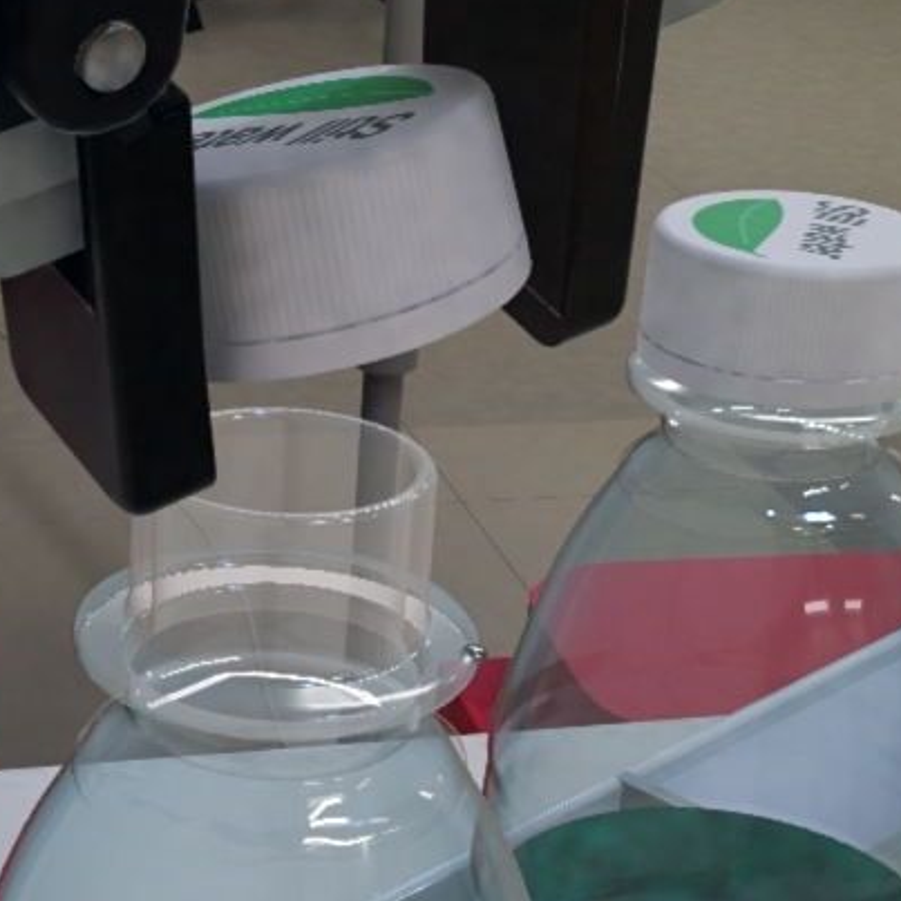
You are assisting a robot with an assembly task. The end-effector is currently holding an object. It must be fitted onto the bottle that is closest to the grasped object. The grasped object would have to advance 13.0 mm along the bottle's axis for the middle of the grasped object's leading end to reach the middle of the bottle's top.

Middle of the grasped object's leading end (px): [331, 305]
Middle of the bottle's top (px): [284, 458]
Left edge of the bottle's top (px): [129, 450]
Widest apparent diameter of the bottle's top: 308 px
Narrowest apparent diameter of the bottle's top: 115 px
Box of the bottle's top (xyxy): [130, 404, 438, 519]
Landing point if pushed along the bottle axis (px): [323, 455]
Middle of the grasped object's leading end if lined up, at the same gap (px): [291, 308]
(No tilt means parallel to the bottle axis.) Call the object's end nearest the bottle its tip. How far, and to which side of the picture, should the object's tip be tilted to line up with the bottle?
15° to the left
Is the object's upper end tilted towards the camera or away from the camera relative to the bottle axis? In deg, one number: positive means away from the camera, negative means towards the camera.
0
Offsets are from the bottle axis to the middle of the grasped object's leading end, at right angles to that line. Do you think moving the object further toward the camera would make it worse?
No
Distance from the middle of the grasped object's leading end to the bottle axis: 3.5 mm
